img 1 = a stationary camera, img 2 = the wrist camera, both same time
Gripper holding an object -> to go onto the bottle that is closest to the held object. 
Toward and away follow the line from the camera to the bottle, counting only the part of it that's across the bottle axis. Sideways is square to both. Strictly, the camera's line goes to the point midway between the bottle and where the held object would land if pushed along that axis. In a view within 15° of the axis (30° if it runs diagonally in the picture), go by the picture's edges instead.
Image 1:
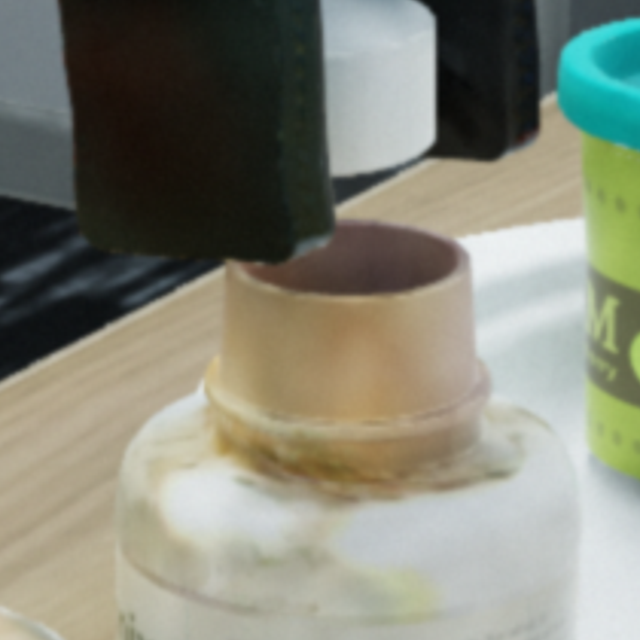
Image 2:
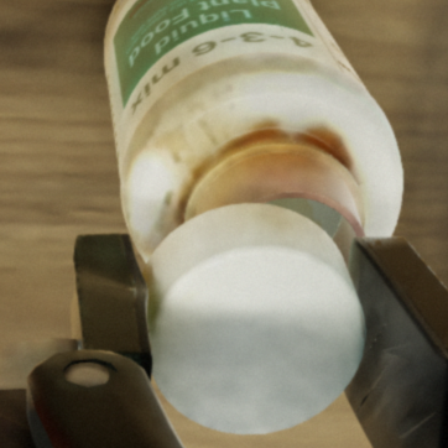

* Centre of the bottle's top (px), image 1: (348,257)
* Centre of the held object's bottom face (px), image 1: (278,138)
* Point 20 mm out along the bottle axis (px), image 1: (350,44)
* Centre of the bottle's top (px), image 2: (288,263)
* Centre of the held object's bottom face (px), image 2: (241,297)
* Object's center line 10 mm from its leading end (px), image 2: (255,339)
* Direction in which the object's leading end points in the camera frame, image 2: [-0.01, -0.42, 0.91]
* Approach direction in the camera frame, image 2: [0.01, -0.41, 0.91]
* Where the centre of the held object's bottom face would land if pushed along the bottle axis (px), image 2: (227,248)
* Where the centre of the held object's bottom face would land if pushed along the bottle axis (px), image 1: (278,280)
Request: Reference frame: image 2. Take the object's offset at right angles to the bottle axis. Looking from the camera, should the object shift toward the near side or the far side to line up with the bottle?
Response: Far side
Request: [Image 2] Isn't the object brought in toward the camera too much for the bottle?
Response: Yes
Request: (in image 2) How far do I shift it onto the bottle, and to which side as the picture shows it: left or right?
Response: 7.1 mm to the right
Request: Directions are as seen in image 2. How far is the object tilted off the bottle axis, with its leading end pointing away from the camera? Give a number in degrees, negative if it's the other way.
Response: -1
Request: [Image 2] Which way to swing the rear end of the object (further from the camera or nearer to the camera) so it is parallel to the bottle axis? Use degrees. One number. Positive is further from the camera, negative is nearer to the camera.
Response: -1
